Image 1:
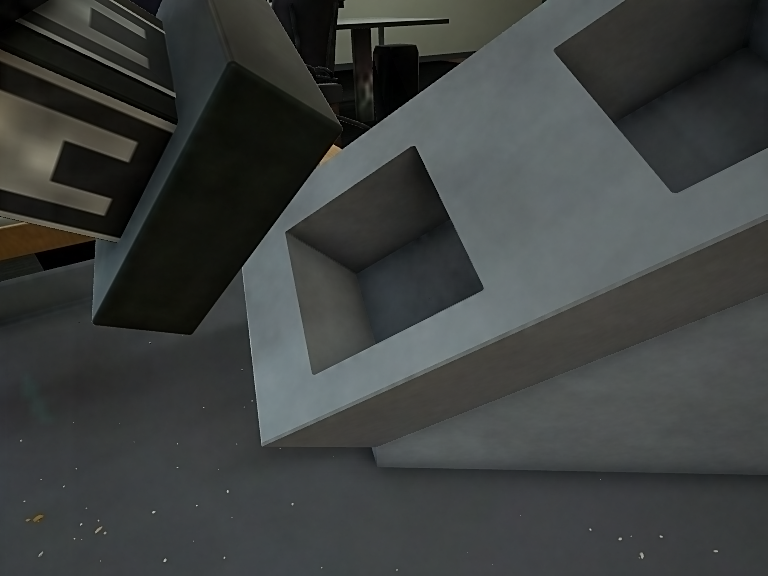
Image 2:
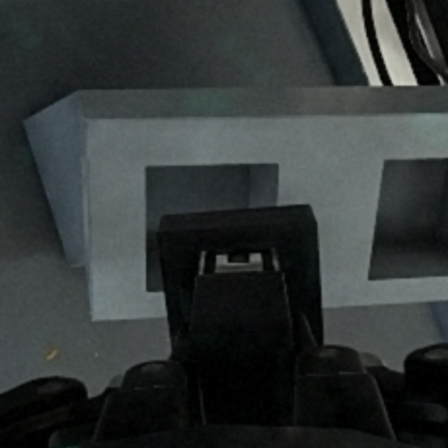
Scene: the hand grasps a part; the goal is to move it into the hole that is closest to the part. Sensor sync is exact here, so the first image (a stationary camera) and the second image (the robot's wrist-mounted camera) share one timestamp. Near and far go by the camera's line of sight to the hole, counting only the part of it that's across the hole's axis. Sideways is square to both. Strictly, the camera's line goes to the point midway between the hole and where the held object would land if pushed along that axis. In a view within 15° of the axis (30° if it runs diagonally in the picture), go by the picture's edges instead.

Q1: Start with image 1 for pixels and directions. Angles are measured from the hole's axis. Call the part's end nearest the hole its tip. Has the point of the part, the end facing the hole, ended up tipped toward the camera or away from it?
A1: Toward the camera

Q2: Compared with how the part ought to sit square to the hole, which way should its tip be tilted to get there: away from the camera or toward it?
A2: Away from the camera

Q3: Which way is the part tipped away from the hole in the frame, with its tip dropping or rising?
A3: rising

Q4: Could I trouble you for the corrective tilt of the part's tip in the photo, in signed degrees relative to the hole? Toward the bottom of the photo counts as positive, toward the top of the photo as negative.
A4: +12°

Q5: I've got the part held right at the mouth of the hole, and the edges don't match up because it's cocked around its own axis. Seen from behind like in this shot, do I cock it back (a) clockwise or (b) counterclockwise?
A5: a

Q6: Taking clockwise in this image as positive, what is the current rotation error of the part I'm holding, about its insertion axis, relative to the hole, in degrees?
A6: -7°
